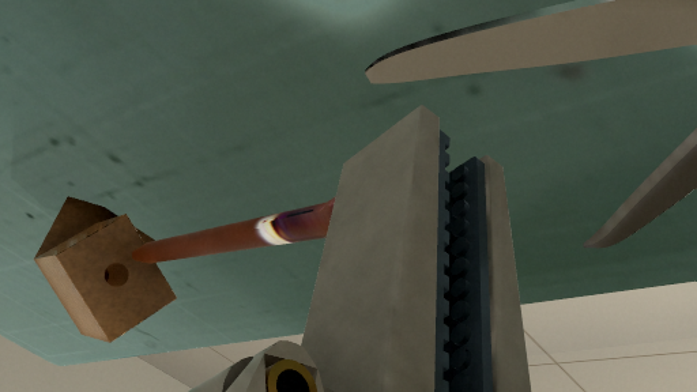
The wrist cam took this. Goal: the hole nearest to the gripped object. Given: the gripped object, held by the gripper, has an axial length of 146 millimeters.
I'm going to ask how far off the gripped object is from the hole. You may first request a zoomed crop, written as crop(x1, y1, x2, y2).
crop(80, 190, 220, 330)
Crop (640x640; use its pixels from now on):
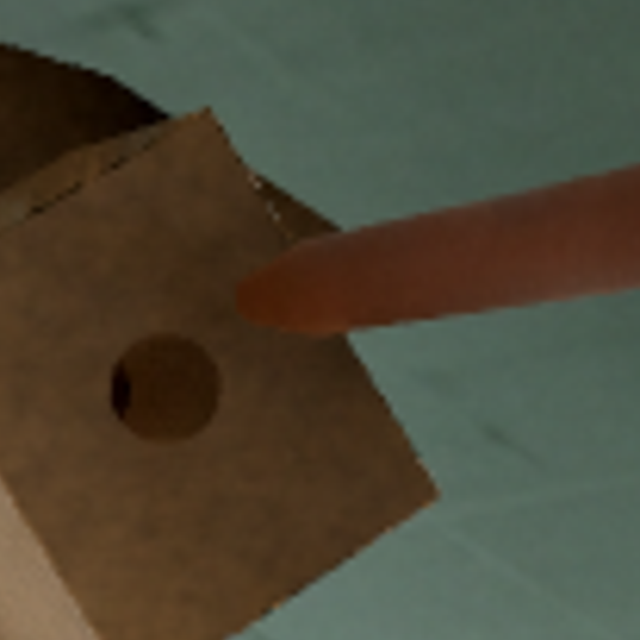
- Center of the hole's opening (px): (166, 388)
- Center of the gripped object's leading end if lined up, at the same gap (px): (173, 388)
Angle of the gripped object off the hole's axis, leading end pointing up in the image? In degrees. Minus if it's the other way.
-2
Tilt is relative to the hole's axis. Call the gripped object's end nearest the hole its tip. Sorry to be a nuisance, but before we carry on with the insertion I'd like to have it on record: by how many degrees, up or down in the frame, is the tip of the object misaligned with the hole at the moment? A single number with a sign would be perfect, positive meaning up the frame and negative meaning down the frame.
-2°
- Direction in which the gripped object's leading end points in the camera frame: [-0.56, 0.13, 0.82]
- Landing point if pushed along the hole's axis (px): (250, 299)
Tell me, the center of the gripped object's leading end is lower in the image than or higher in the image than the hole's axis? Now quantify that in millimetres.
6.3 mm higher
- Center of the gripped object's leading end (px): (258, 298)
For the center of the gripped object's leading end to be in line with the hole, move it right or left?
Left
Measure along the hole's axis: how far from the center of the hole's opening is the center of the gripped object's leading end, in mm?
Can't tell exactly when looking along the axis: probably 0 to 23 mm. A side view would settle it.
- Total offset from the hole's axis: 8.5 mm
